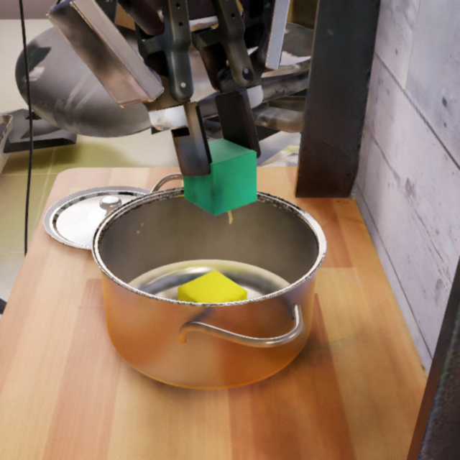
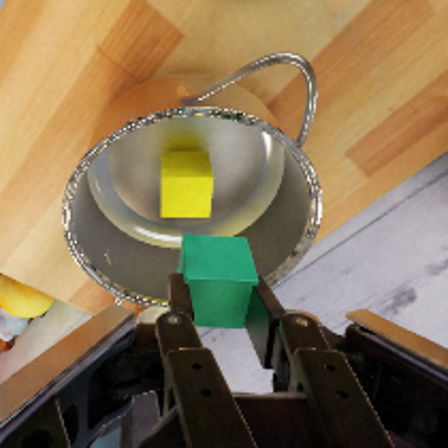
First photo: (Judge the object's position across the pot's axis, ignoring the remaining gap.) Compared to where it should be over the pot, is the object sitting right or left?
right
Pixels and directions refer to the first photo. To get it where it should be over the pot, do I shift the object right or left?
left
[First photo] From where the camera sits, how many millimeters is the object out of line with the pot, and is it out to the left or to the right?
5.9 mm, to the right
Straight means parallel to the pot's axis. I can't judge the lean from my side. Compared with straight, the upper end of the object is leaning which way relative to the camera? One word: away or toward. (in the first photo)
away
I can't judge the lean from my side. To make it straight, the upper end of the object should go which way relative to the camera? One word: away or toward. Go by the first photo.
toward
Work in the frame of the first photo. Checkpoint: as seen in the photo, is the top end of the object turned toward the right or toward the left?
left
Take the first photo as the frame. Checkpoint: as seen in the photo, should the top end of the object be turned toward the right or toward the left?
right
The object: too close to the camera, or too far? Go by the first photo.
Too far
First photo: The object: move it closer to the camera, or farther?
Closer
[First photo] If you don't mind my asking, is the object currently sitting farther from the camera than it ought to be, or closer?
farther
